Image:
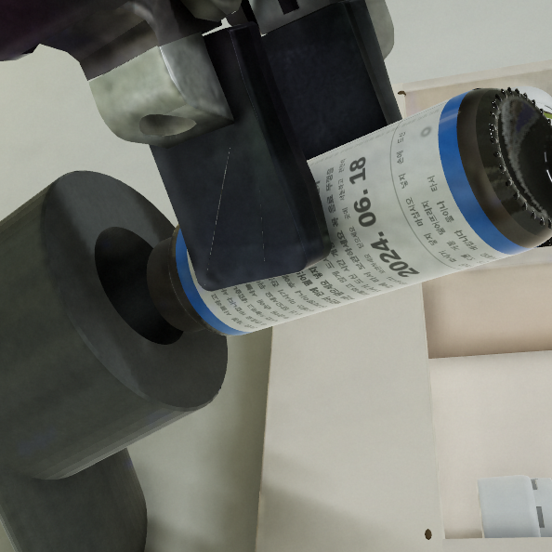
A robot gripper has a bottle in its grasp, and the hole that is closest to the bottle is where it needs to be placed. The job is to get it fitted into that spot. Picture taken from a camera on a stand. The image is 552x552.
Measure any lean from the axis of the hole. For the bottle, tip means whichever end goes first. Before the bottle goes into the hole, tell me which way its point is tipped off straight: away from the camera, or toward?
Away
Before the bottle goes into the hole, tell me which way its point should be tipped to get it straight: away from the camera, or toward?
Toward
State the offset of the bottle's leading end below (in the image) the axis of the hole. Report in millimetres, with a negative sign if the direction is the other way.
4
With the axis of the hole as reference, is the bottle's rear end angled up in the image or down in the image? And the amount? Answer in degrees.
Down, 8°
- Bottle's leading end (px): (182, 284)
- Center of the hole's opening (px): (141, 284)
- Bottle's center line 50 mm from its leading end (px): (410, 202)
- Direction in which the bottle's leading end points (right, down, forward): [-0.60, 0.28, 0.75]
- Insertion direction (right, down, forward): [-0.68, 0.48, 0.55]
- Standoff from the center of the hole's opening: 8 mm
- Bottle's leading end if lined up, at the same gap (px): (170, 266)
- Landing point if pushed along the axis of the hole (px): (153, 302)
